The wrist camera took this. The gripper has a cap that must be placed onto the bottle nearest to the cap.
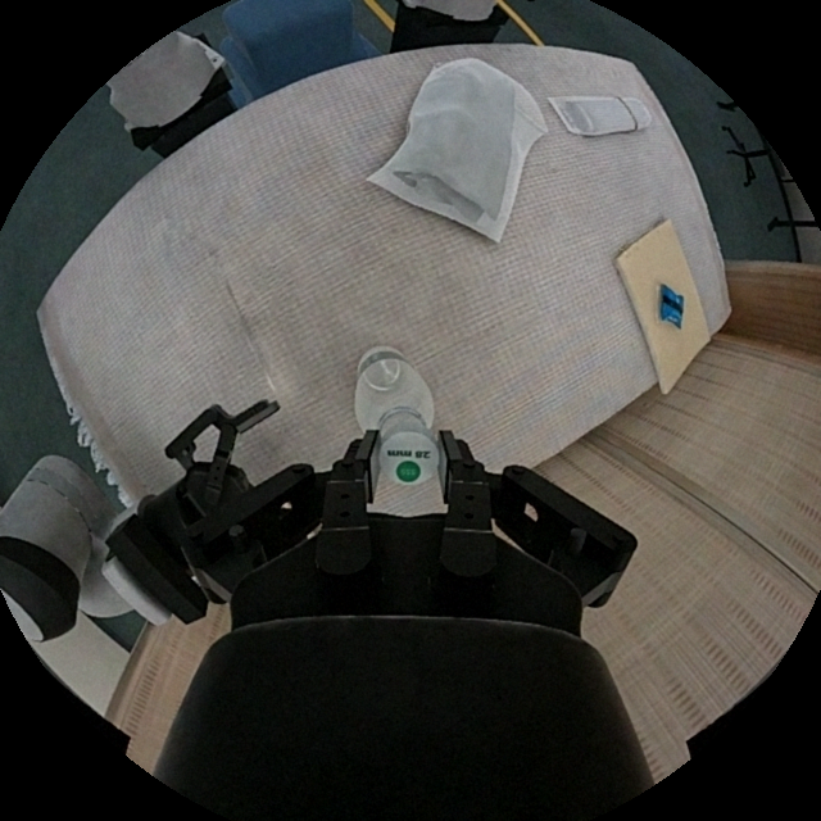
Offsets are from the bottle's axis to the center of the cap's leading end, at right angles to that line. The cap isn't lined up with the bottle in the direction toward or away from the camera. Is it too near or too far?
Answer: Too near

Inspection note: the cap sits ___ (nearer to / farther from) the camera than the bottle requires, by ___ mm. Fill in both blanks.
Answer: Nearer to, 2.2 mm

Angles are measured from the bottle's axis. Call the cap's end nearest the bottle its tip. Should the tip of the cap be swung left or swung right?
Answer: It should be swung left.

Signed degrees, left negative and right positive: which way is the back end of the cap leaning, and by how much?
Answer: -8°
